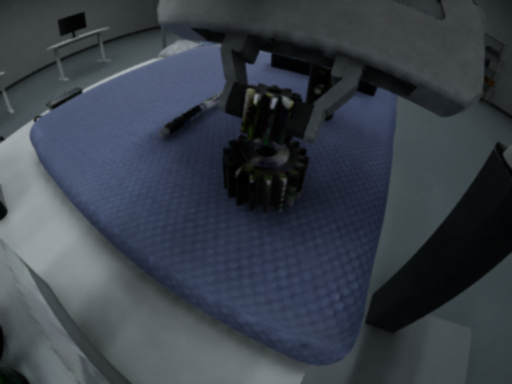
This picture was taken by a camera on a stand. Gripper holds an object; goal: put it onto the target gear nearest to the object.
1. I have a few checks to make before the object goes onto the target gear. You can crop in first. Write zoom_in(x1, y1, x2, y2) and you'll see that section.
zoom_in(210, 70, 320, 180)
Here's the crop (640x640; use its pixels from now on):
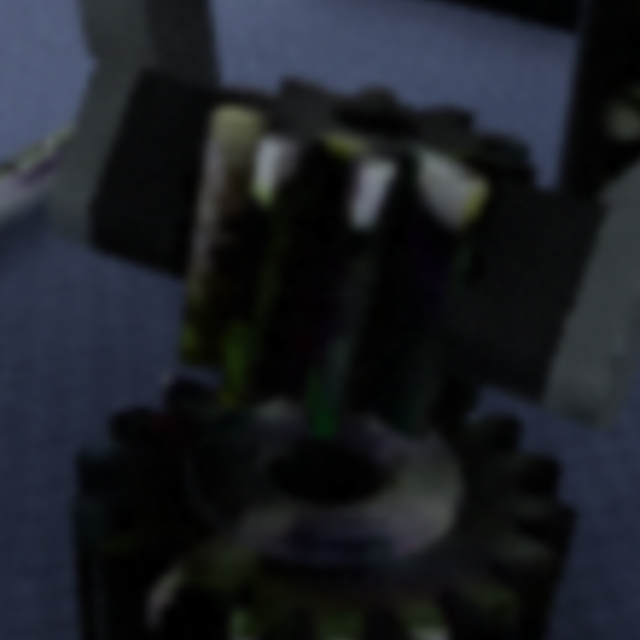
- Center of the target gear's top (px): (326, 463)
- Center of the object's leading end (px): (329, 366)
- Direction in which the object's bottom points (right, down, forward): [-0.15, 0.76, 0.63]
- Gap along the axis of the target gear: 8.7 mm

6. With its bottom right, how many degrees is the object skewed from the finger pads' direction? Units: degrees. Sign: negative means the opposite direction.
0

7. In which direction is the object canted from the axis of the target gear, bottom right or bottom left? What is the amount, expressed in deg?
6° left

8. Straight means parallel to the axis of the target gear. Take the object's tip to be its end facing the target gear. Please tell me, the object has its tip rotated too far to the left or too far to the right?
Too far to the left.

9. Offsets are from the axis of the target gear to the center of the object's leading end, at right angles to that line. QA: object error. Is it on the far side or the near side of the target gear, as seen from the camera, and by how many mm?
Far side, 4.0 mm

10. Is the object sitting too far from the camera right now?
Yes

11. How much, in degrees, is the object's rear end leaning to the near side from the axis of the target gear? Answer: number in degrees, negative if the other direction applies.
-6

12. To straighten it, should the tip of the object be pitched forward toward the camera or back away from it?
The tip should be pitched back away from the camera.
